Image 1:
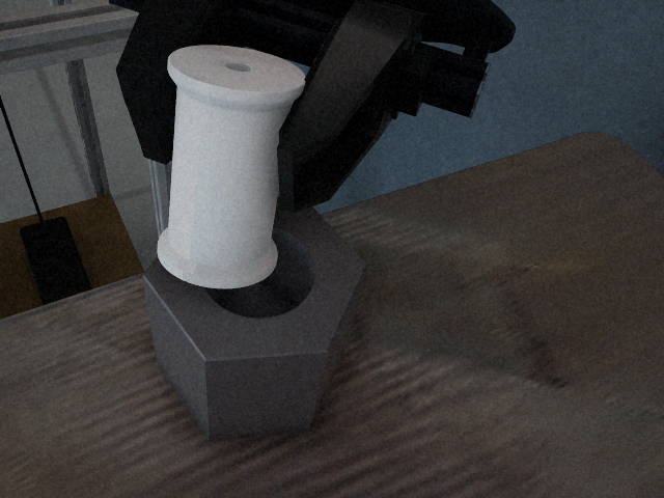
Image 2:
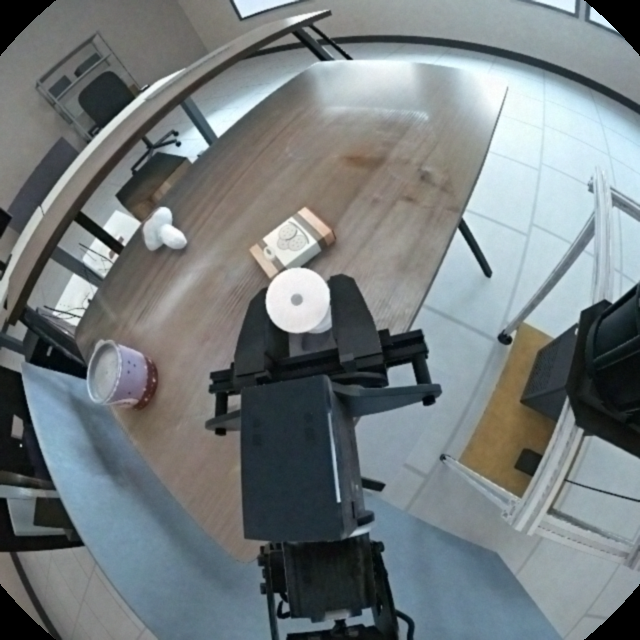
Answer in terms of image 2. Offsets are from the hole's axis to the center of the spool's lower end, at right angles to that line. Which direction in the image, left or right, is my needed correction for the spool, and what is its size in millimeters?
Left, 7.4 mm
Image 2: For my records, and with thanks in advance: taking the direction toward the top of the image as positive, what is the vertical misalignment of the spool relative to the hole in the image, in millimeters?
+8.2 mm
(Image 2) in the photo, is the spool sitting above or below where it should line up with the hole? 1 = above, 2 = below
1
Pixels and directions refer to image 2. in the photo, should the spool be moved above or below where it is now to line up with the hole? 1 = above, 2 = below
2
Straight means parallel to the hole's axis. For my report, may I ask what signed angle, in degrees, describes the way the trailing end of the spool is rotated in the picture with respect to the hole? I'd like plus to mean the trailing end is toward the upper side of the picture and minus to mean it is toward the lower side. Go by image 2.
-19°
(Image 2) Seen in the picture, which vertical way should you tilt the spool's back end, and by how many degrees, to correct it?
Up, 19°
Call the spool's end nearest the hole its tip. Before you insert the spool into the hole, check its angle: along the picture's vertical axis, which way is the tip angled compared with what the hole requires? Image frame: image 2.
Up
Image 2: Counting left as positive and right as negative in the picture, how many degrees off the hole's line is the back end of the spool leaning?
-6°
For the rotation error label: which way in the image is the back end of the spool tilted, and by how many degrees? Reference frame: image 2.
Right, 6°
